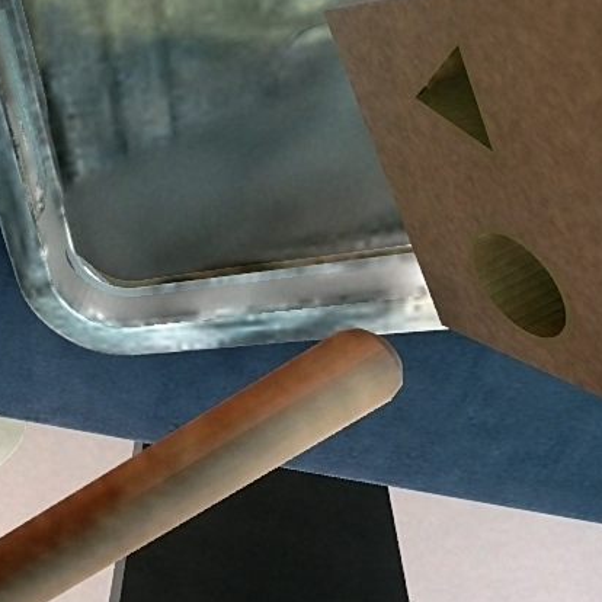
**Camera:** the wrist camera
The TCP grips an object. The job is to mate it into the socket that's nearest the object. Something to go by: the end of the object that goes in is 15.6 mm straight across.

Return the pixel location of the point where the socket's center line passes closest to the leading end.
[391, 350]

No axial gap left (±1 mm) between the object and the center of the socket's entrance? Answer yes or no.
No

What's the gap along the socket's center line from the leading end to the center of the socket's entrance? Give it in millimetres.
24 mm

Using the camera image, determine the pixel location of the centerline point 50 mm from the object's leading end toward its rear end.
[154, 491]

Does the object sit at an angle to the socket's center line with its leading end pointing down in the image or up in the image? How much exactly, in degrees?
Up, 4 degrees

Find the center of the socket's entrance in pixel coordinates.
[516, 285]

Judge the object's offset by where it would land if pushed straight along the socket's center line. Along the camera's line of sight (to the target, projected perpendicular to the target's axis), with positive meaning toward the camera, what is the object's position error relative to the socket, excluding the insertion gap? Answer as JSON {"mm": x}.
{"mm": -2}

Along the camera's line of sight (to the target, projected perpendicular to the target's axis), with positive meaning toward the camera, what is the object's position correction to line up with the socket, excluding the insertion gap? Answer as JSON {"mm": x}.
{"mm": 2}

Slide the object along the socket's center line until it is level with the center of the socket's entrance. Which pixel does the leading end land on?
[510, 287]

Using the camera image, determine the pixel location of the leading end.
[386, 351]
